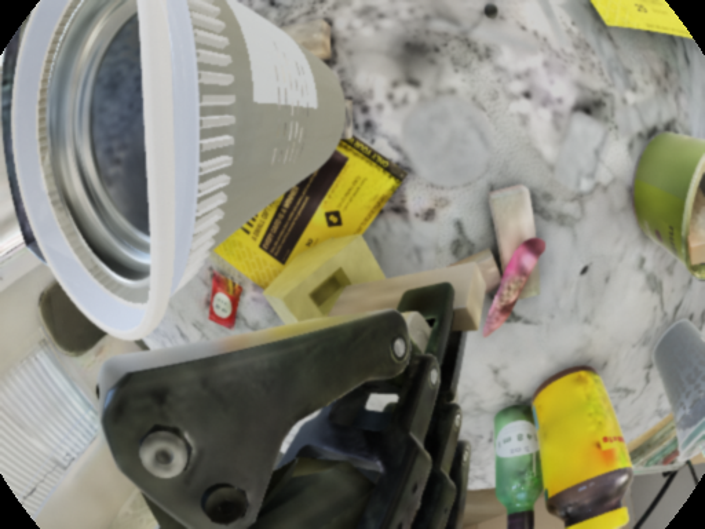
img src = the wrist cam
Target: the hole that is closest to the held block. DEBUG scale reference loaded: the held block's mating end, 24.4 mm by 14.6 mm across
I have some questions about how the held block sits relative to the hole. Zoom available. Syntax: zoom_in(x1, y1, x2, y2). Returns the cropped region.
zoom_in(280, 180, 540, 440)
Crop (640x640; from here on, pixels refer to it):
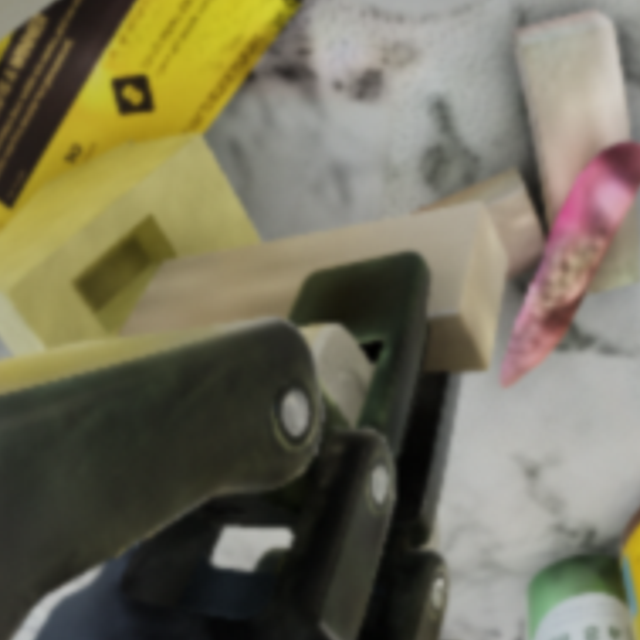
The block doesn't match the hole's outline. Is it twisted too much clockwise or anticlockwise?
anticlockwise
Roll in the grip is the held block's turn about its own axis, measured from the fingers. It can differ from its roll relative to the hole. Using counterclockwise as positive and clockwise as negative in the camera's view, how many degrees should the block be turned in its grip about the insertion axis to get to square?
-7°
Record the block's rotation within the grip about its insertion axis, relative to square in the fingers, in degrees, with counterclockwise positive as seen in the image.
+7°
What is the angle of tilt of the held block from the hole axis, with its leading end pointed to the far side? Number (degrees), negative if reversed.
-10
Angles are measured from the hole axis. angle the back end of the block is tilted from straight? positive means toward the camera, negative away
-10°
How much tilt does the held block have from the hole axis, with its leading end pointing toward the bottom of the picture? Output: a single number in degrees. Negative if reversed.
12
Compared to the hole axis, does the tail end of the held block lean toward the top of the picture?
yes
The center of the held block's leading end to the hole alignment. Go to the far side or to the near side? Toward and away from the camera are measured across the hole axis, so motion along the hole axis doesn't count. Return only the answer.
near side
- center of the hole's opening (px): [129, 273]
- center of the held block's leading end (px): [157, 321]
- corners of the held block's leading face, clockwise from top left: [162, 259], [197, 302], [151, 384], [111, 342]
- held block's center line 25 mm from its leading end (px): [243, 312]
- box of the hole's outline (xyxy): [70, 212, 183, 335]
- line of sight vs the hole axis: 30 deg
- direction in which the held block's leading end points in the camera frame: [-0.71, 0.18, 0.68]
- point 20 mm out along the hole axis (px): [178, 279]
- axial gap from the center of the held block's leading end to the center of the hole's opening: 5.1 mm
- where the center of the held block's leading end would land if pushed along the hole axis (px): [145, 318]
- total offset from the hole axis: 11.2 mm
